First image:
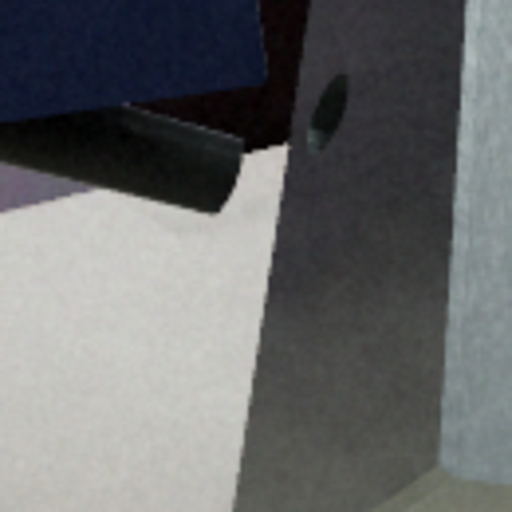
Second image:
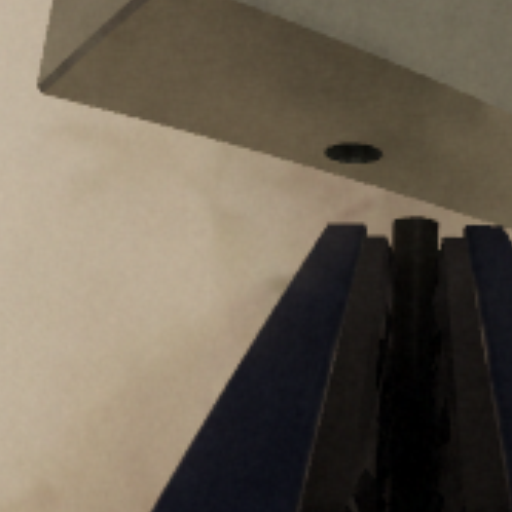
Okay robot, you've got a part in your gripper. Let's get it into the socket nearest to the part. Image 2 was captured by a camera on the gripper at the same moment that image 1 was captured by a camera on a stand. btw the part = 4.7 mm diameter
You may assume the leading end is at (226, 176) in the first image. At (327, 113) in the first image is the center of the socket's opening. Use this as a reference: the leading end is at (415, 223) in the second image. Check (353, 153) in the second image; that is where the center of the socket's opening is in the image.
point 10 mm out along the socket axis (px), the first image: (165, 61)
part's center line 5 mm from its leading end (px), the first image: (134, 152)
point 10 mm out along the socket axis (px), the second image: (348, 251)
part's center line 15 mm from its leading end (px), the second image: (413, 370)
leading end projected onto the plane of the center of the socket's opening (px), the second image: (417, 169)
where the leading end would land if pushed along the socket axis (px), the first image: (322, 203)
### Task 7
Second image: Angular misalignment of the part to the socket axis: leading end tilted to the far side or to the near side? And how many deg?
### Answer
1° to the near side
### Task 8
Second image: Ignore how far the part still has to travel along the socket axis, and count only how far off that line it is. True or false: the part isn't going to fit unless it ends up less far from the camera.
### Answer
True
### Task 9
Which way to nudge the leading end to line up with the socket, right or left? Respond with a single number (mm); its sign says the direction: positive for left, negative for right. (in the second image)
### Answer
6.4
